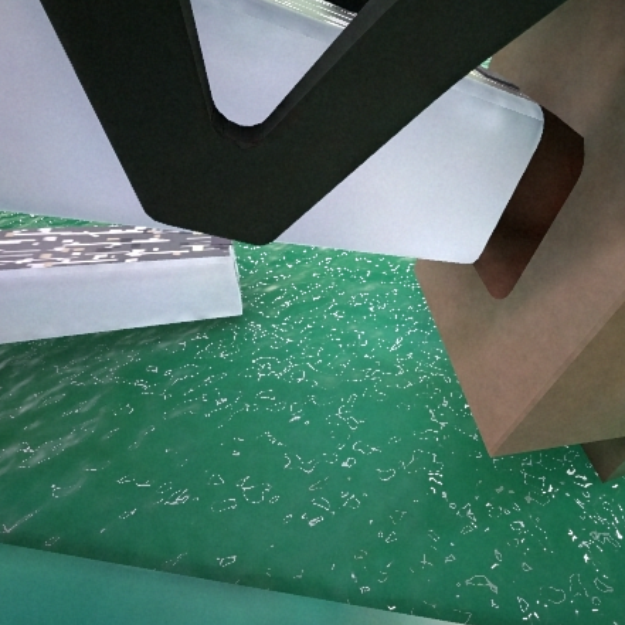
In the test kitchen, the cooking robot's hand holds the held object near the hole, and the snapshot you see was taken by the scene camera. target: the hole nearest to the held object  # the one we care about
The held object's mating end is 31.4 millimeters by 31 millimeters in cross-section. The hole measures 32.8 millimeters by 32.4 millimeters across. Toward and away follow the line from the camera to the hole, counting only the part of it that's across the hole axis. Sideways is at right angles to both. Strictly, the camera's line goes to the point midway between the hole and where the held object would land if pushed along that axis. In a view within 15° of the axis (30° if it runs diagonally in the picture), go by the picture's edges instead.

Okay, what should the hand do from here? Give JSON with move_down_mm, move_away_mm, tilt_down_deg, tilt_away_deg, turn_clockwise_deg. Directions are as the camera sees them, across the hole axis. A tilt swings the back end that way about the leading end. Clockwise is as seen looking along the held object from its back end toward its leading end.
{"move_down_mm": 4.1, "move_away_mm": -5.6, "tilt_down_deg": 1, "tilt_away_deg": 2, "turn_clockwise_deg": 0}

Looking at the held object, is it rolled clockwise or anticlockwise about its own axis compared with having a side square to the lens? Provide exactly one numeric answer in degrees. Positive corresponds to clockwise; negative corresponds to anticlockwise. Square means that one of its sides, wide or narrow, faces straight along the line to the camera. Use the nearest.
18

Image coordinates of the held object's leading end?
(473, 164)

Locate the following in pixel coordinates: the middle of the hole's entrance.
(501, 193)

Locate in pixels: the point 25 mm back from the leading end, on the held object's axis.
(349, 132)

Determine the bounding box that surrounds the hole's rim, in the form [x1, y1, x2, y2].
[446, 79, 599, 310]

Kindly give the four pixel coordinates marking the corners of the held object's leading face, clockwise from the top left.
(475, 58), (557, 111), (470, 274), (423, 196)

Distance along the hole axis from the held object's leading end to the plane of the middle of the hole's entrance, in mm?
5 mm

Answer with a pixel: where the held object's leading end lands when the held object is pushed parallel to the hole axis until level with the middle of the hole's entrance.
(492, 169)

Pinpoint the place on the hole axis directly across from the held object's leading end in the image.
(481, 189)
